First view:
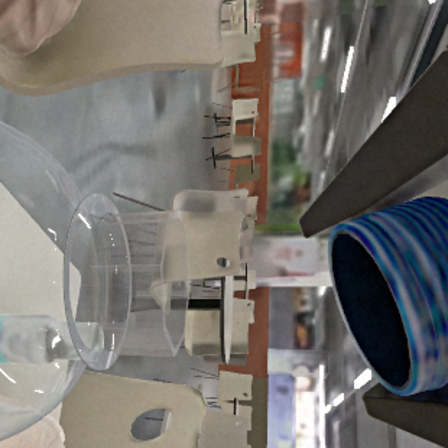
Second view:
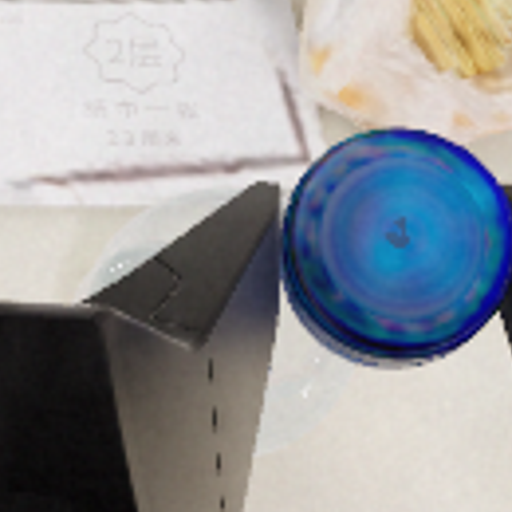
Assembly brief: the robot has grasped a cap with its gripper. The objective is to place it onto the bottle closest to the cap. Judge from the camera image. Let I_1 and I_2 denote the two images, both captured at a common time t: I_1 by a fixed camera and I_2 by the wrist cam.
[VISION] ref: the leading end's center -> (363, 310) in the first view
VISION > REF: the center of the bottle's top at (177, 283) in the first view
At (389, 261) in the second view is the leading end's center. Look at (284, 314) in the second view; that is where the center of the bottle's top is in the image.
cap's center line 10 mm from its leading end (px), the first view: (422, 291)
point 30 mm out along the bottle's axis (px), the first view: (354, 281)
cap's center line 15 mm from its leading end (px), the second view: (403, 237)
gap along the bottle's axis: 33.0 mm
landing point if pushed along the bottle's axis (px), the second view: (310, 278)
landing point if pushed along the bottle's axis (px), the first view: (183, 308)
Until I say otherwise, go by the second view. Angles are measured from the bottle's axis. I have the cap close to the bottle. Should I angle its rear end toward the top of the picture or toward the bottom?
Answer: Bottom
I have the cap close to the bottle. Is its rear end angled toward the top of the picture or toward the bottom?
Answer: Top
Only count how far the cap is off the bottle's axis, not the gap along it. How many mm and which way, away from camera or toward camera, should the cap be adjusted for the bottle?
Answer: 6.1 mm toward the camera.
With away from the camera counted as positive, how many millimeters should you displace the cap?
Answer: -6.1 mm
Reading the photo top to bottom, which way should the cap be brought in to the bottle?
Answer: Toward the bottom
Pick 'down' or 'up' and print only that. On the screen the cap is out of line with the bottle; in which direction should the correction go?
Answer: down
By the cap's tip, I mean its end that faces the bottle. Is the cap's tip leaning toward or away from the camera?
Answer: It's leaning away from the camera.
